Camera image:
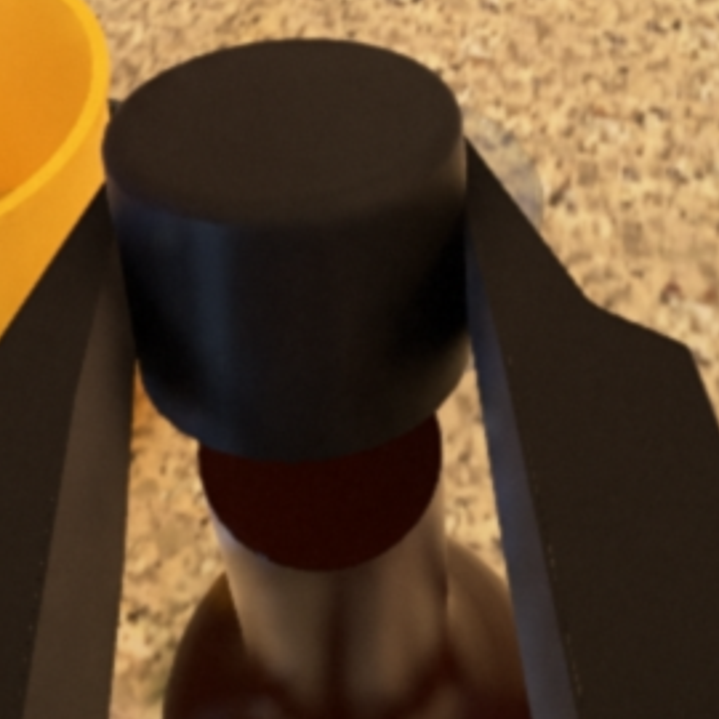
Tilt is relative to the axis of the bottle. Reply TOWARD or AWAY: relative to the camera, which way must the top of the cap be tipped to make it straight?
TOWARD
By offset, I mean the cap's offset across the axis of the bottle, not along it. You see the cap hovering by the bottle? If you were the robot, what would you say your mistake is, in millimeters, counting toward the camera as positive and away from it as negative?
+4.1 mm
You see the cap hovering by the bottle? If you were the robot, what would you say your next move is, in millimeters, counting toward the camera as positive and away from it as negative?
-4.1 mm
